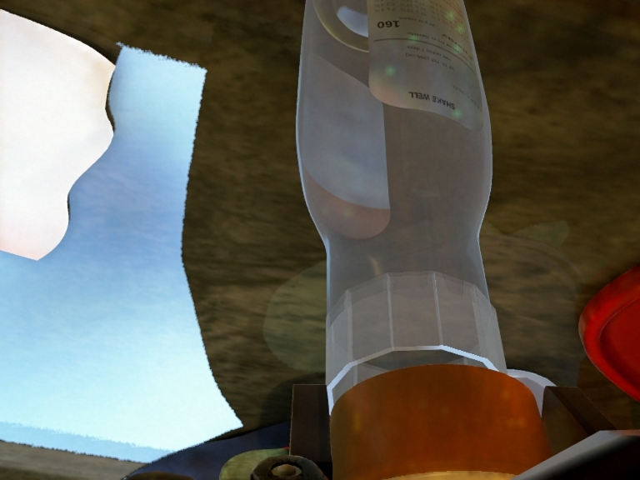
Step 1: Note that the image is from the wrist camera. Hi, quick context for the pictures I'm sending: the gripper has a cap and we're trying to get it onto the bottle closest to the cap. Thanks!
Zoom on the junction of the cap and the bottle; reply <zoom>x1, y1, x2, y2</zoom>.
<zoom>260, 100, 640, 480</zoom>
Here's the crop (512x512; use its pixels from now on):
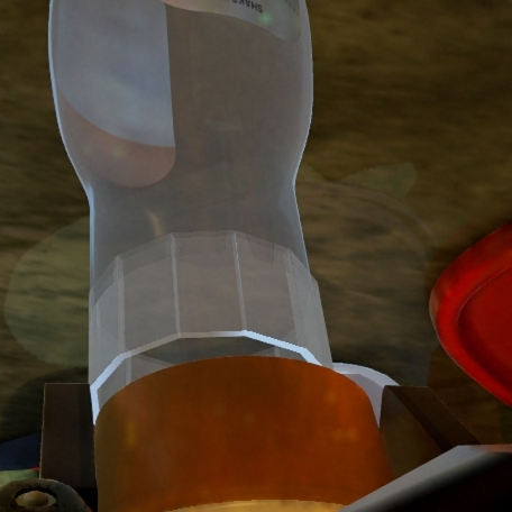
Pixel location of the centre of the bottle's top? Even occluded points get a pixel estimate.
(211, 402)
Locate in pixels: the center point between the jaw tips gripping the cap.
(229, 433)
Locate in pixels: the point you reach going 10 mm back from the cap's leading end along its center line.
(238, 483)
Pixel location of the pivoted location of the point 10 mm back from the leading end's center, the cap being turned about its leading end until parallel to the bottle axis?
(237, 481)
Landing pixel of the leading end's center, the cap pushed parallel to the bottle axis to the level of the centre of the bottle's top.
(230, 406)
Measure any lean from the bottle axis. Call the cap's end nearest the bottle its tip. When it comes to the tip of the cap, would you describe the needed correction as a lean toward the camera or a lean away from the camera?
Away
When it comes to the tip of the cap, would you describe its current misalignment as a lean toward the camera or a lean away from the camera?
Toward
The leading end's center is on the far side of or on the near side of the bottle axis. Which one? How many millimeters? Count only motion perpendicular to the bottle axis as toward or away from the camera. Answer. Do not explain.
far side, 1.8 mm
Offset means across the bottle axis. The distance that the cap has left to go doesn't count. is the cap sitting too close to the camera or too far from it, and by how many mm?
too far from the camera, 1.8 mm
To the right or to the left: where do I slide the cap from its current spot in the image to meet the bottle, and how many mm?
To the left, 3.0 mm
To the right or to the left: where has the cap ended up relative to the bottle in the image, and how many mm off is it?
To the right, 3.0 mm
